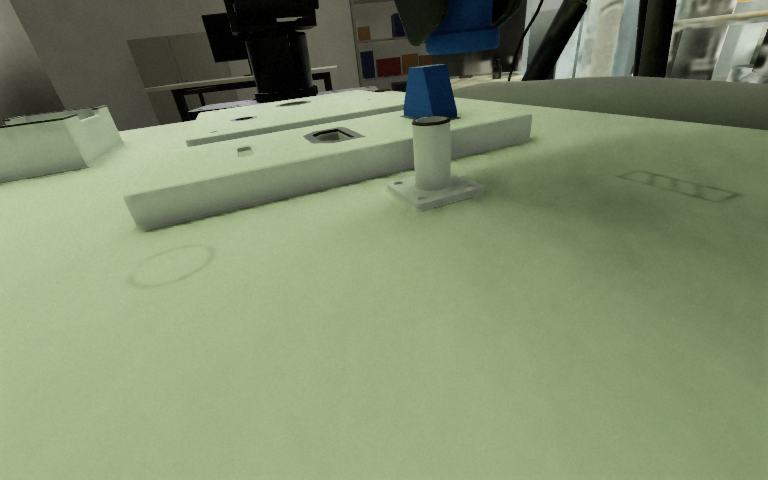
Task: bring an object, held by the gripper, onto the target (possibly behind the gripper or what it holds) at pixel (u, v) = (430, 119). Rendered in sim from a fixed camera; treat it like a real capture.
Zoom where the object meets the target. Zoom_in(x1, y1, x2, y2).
zoom_in(360, 0, 570, 210)
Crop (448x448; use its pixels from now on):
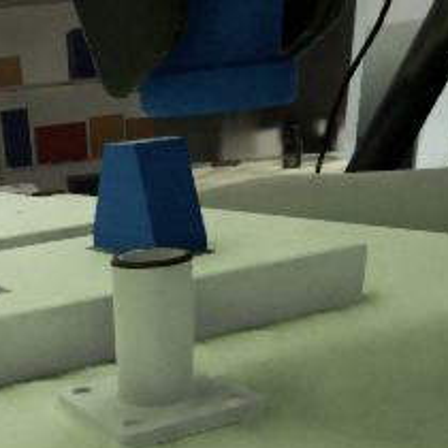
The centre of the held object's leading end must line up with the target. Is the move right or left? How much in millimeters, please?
left, 7 mm
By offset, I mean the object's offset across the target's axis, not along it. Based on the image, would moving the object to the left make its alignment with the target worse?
No
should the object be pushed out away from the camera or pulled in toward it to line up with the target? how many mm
pulled in toward the camera, 3 mm
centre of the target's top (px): (151, 254)
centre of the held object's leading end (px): (216, 109)
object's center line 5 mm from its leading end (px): (217, 48)
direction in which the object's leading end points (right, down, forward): [0.10, 0.86, 0.50]
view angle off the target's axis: 80°
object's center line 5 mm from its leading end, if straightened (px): (217, 48)
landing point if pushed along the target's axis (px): (215, 244)
